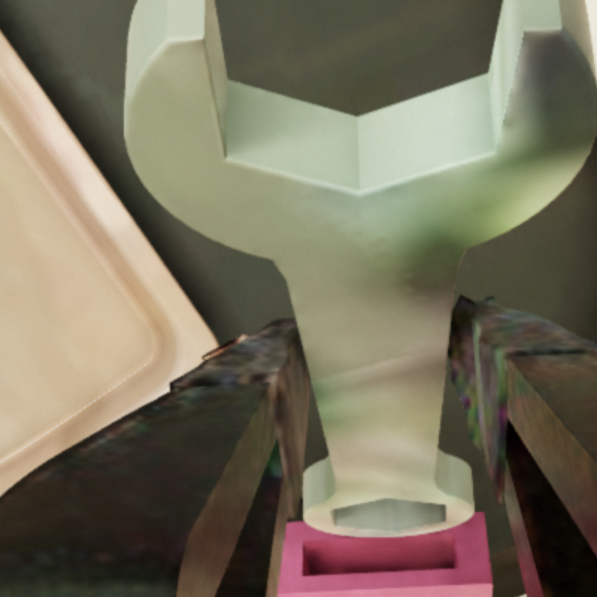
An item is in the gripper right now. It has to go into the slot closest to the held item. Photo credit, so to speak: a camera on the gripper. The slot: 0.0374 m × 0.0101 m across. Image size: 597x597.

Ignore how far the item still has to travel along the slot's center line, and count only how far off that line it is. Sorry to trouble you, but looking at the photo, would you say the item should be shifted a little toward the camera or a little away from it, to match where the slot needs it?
toward
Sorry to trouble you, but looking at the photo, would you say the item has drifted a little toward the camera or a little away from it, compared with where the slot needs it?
away
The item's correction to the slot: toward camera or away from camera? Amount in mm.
Toward camera, 1.9 mm.
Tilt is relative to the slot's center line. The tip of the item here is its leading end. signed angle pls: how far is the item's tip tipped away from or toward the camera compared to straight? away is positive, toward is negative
+20°
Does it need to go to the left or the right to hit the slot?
left
